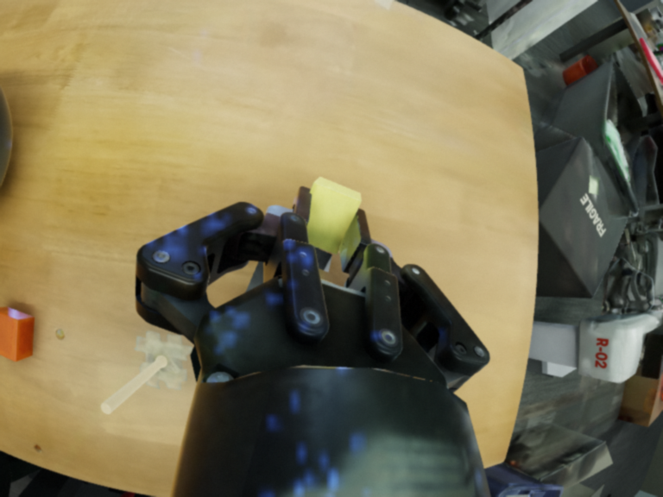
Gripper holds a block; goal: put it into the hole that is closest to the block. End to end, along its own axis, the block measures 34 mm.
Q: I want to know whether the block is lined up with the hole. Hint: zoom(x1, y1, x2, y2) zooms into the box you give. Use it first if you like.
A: zoom(250, 150, 390, 290)
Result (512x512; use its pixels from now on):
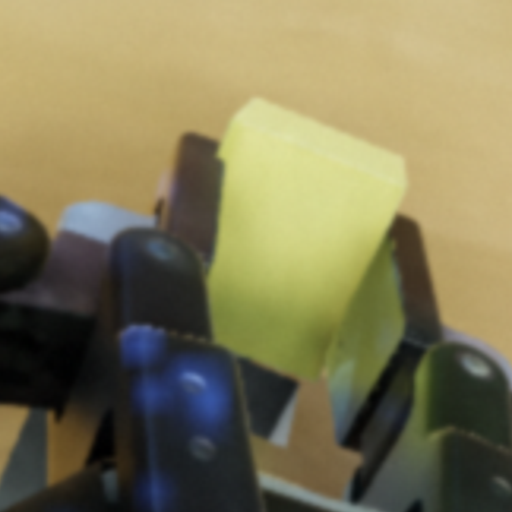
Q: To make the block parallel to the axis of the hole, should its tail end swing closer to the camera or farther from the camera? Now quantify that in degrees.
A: 0.8° closer
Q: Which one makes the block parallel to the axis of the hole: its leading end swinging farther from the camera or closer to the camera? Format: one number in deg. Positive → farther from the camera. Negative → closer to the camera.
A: 0.8
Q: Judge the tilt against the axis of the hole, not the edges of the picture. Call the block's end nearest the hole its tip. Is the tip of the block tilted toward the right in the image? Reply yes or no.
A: yes
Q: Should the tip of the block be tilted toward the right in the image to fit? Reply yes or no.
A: no
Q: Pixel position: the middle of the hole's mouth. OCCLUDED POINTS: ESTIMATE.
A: (214, 379)
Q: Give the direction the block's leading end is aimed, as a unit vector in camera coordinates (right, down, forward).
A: [-0.39, 0.87, 0.32]
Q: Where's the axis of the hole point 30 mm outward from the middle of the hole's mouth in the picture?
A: (294, 222)
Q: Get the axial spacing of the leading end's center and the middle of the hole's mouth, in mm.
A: 11.0
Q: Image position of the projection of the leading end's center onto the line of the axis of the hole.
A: (242, 323)
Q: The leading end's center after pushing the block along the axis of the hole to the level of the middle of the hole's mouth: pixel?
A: (215, 383)
